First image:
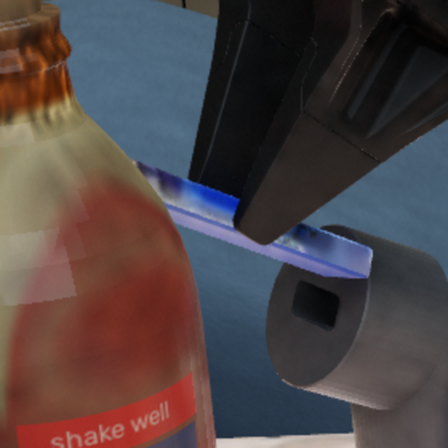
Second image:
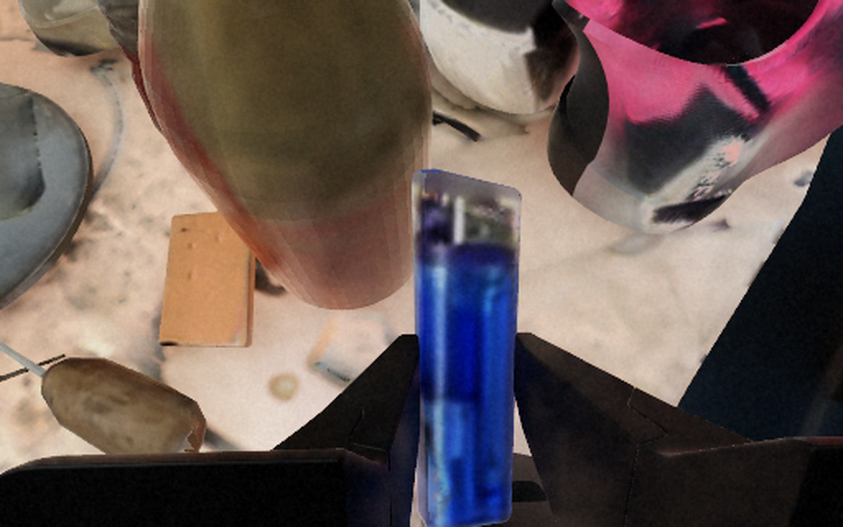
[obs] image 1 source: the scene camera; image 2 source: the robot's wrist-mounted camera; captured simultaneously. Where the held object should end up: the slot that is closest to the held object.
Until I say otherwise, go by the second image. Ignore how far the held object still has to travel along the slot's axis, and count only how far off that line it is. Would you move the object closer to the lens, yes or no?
No
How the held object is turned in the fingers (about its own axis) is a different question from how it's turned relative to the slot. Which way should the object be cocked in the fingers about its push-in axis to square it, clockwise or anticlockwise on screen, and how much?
clockwise, 11°
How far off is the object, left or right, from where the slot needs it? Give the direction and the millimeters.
9.9 mm left
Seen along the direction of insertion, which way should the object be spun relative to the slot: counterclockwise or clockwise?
It should be spun clockwise.
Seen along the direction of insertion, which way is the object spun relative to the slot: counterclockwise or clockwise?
It's spun counterclockwise.
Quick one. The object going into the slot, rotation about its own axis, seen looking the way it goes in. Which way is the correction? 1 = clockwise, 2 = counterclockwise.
1
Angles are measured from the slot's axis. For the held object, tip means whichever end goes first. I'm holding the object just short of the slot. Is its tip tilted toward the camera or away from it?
Away from the camera.
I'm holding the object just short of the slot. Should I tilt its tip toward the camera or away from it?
Toward the camera.
